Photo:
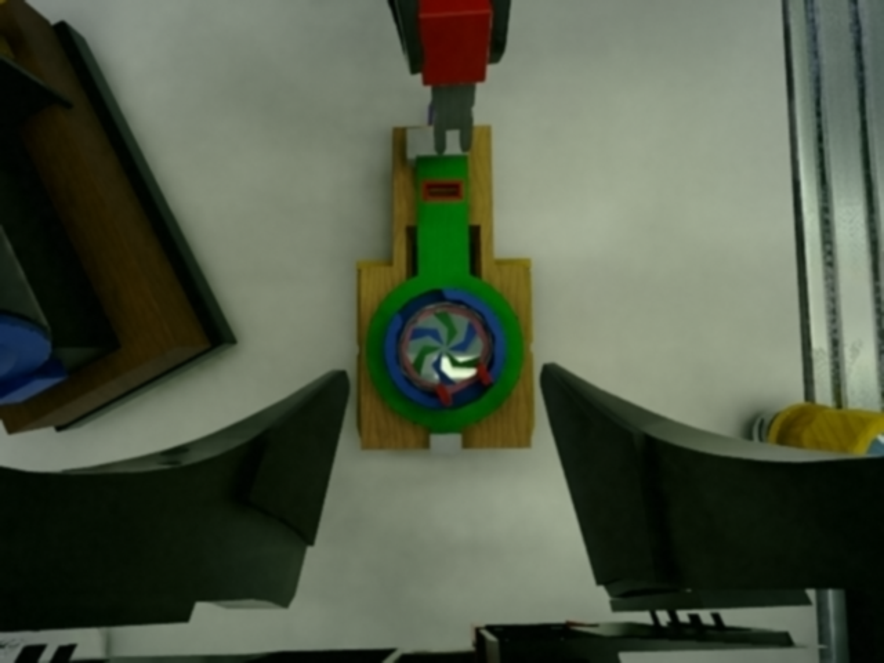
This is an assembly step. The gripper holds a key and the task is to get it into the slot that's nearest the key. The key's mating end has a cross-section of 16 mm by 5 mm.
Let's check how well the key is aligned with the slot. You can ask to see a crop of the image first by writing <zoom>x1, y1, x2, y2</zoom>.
<zoom>290, 0, 550, 260</zoom>
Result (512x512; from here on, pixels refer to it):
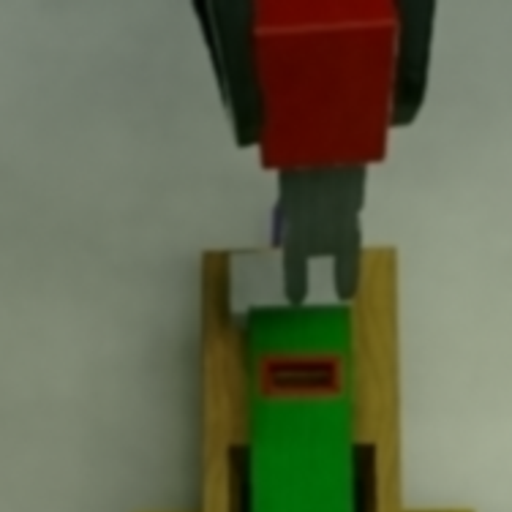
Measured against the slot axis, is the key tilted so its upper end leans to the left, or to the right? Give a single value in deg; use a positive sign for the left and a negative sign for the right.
1
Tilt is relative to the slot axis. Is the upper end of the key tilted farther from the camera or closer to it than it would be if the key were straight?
farther
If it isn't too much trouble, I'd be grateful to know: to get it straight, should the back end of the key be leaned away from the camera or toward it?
Toward
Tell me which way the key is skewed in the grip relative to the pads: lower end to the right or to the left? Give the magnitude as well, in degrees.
0°
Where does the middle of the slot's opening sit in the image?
x=300, y=375
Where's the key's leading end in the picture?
x=320, y=299
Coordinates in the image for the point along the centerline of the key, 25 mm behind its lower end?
x=321, y=186
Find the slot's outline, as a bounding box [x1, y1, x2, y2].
[268, 363, 332, 388]
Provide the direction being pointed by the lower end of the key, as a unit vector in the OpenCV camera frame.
[0.02, 0.34, 0.94]
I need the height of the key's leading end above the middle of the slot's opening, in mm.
37
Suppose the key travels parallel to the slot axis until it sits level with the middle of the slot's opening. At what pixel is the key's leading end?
x=318, y=377
